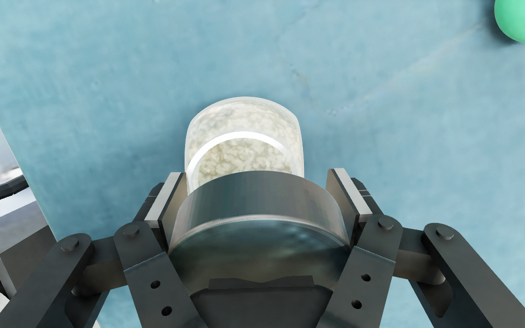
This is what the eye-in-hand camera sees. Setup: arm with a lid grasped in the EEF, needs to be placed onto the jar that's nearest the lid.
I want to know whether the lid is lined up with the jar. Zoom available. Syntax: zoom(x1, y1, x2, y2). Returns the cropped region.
zoom(100, 8, 420, 328)
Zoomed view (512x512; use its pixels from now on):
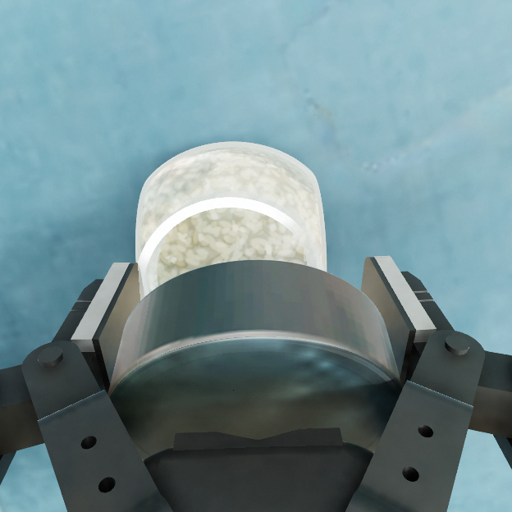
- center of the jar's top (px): (230, 293)
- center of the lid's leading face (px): (255, 353)
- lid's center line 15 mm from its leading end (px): (256, 408)
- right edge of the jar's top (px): (326, 295)
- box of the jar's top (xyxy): [133, 197, 326, 380]
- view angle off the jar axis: 18.9°
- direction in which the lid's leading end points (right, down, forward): [-0.02, -0.66, 0.75]
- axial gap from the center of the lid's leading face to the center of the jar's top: 29.4 mm
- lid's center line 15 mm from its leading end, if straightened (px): (256, 384)
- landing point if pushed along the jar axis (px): (253, 311)

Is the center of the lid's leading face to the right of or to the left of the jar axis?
right

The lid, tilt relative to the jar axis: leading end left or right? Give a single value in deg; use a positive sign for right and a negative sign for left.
-0.6

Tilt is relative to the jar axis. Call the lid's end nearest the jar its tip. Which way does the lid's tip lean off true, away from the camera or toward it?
Toward

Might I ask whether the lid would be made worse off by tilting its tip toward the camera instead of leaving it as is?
Yes

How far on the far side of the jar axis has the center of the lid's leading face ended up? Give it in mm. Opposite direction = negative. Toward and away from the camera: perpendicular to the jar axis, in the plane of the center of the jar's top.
5.7

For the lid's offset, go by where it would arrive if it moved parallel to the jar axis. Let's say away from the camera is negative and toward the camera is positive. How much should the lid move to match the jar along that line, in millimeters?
+5.7 mm
